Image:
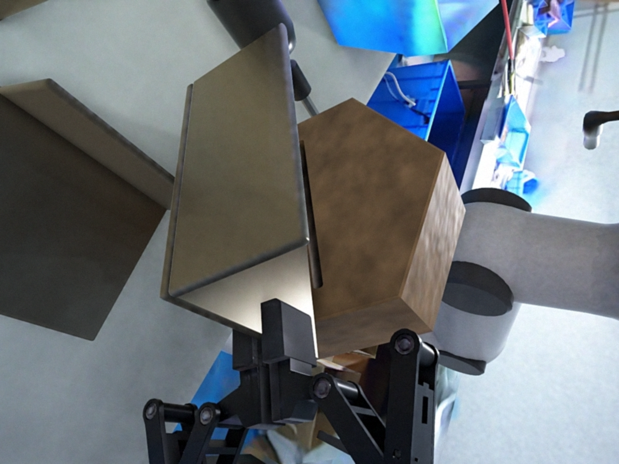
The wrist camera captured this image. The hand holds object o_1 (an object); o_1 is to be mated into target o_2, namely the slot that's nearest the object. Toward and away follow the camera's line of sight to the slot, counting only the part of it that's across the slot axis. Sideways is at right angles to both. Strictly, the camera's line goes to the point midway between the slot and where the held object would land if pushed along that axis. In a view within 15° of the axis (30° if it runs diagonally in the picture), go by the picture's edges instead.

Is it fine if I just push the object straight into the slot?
No. Swing the object's rear end 4° closer to the camera, pivoting on its leading end. Shift the object 0.0193 m up in the image and 0.0230 m farther from the camera. Then push it straight in.
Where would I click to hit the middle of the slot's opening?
[308, 205]
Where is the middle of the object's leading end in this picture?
[306, 264]
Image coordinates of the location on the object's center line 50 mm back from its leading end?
[225, 204]
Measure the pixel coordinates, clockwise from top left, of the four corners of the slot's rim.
[296, 142], [303, 139], [323, 286], [313, 289]
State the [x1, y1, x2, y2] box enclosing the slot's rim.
[296, 139, 323, 289]
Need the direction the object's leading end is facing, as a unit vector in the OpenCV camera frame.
[0.52, 0.45, 0.73]
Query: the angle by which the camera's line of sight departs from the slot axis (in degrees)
42°
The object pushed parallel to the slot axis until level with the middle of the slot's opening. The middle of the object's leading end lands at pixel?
[308, 266]
